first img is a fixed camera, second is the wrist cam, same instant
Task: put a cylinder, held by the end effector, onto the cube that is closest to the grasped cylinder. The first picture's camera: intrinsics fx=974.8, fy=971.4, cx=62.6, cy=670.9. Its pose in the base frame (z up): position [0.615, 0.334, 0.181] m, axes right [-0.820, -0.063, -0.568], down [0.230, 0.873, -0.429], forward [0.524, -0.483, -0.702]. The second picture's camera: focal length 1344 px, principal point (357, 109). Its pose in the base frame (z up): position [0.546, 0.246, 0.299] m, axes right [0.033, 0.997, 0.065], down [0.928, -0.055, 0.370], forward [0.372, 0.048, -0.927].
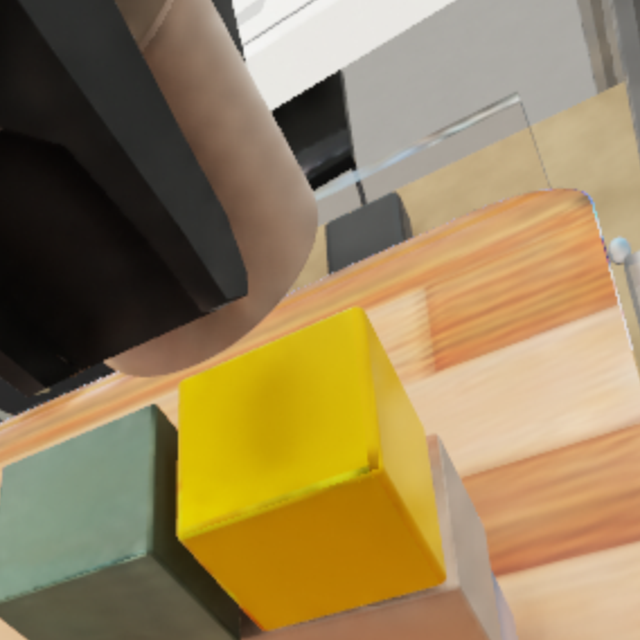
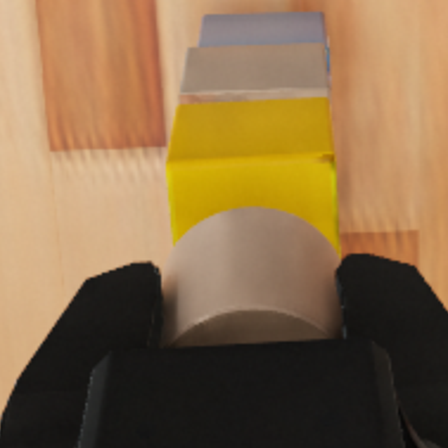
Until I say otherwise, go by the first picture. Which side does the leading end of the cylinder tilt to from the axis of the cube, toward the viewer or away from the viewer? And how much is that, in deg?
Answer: 0.1° away

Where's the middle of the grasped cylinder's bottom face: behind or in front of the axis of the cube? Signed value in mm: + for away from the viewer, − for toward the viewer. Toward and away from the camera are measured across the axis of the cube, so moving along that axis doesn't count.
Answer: -1.1

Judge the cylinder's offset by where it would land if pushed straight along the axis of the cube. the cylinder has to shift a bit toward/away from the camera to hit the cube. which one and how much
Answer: away, 1.1 mm

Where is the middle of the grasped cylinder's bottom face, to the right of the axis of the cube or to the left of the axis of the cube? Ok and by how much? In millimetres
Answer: 3.0 mm right
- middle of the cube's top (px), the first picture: (266, 418)
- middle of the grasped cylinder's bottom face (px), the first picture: (200, 276)
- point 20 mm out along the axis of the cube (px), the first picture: (196, 317)
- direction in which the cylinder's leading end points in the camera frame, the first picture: [0.58, 0.42, 0.70]
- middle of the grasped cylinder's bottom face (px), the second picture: (253, 287)
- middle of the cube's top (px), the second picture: (255, 233)
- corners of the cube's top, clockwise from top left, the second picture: (163, 164), (337, 154), (343, 299), (177, 309)
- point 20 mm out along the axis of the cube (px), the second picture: (255, 289)
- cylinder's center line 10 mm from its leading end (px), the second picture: (253, 321)
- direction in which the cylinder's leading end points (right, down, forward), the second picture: [-0.07, -0.38, 0.92]
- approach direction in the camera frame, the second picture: [-0.07, -0.37, 0.93]
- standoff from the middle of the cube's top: 25.0 mm
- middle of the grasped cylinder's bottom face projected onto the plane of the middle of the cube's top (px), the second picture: (254, 216)
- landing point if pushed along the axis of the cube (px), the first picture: (288, 409)
